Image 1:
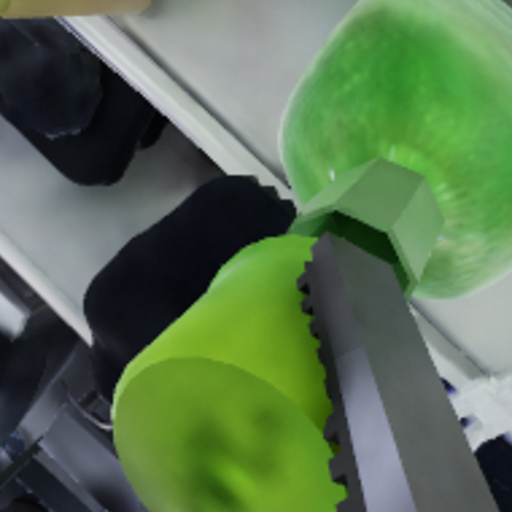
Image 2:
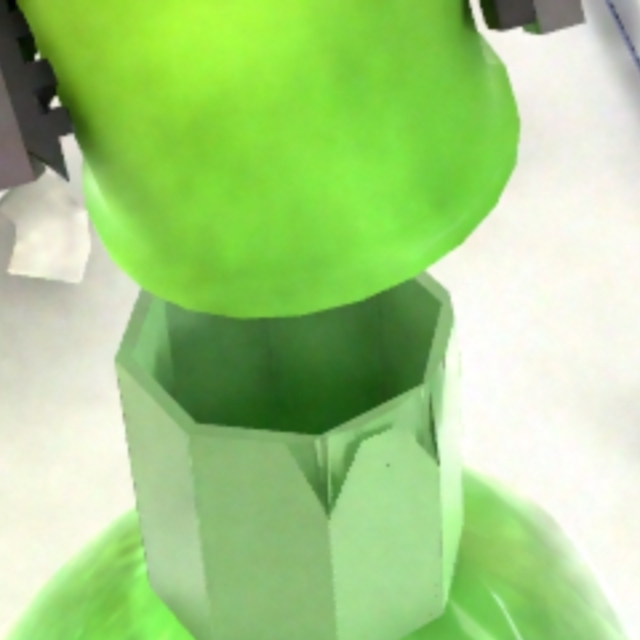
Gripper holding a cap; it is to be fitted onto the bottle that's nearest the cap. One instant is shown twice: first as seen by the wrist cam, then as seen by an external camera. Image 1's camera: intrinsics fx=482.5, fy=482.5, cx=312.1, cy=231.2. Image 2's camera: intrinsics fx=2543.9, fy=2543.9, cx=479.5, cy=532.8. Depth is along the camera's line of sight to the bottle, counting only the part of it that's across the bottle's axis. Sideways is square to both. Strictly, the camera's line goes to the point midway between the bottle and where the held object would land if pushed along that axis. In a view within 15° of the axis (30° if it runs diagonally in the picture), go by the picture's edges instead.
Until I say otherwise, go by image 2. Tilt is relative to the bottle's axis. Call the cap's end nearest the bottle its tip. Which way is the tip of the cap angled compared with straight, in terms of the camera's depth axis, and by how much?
Away from the camera, 4°
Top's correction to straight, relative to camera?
4° away from the camera.
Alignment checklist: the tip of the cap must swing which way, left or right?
left
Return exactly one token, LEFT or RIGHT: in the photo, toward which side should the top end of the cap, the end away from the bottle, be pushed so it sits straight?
RIGHT
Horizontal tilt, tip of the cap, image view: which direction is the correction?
Left
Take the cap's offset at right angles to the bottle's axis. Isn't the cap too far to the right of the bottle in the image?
Yes
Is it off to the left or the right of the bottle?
right
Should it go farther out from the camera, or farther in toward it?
Farther in toward the camera, 1.1 mm.
